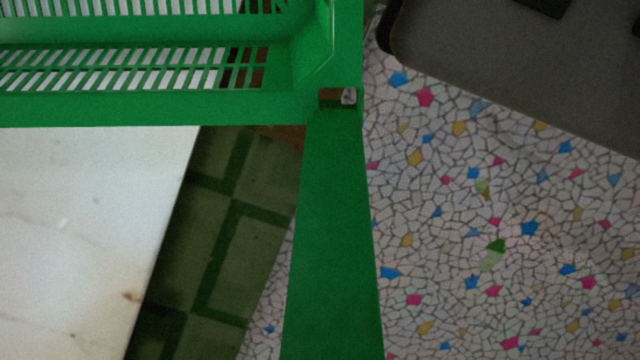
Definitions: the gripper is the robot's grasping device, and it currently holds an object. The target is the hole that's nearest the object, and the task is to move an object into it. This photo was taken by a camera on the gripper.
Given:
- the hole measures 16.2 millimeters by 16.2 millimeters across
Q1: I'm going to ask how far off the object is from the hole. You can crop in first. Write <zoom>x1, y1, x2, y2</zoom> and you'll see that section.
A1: <zoom>250, 60, 420, 230</zoom>
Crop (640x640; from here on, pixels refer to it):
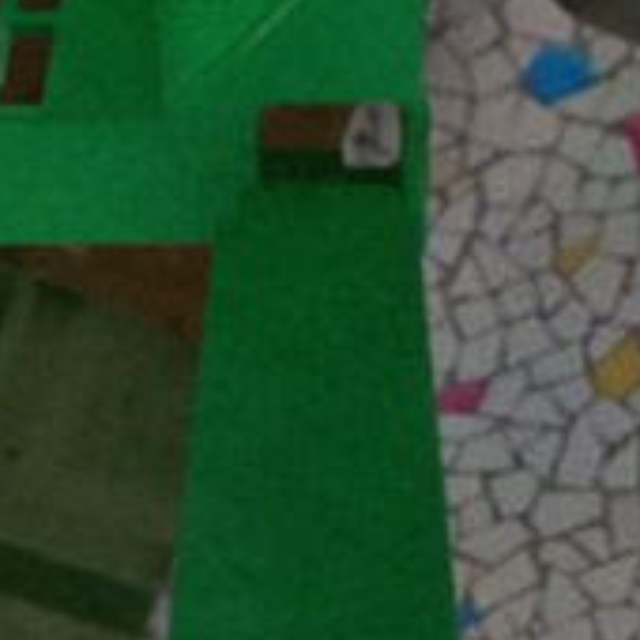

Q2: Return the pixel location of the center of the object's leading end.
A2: (320, 258)

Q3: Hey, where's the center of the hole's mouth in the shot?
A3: (336, 178)

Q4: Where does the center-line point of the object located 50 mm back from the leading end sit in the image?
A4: (319, 498)

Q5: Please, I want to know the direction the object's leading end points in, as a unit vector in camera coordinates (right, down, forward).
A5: [0.02, -0.46, 0.89]

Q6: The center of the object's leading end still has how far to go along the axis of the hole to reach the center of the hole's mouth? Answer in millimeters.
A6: 10.9 mm

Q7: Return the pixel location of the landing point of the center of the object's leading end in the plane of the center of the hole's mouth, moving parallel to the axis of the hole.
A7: (318, 218)

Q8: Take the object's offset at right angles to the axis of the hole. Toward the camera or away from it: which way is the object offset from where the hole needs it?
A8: Away

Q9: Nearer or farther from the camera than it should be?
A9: farther

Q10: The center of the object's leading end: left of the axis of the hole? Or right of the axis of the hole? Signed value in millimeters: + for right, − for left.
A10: -2.1

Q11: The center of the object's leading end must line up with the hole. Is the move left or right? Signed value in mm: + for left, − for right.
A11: -2.1

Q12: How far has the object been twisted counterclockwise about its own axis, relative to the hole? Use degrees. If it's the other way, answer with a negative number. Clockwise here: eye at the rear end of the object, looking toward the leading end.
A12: 1.2

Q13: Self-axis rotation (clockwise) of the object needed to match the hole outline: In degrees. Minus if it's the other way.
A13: 1.2

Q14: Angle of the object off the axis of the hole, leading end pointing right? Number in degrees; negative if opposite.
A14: 1.1
